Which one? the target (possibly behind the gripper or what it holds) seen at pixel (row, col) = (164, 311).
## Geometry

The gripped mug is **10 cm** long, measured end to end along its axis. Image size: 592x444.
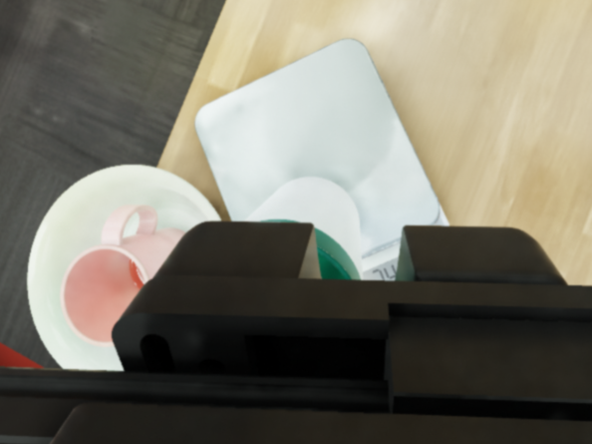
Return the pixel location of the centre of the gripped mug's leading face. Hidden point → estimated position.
[311, 223]
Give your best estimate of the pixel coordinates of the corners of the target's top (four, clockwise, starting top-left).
[187, 112], [358, 29], [448, 221], [262, 301]
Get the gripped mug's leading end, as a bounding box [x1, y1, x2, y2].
[265, 176, 359, 268]
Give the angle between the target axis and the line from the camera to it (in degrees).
14°
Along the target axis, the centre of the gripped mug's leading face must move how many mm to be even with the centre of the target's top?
Can't tell exactly when looking along the axis: roughly 3 to 28 mm. A look from the side would help.
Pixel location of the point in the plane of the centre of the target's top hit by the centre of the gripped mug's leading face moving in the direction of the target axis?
[316, 217]
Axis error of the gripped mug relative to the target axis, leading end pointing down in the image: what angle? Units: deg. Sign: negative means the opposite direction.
-7
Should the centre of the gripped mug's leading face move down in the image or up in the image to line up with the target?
Up
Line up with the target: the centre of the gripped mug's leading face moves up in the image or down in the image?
Up
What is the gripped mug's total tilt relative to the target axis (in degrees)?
8°
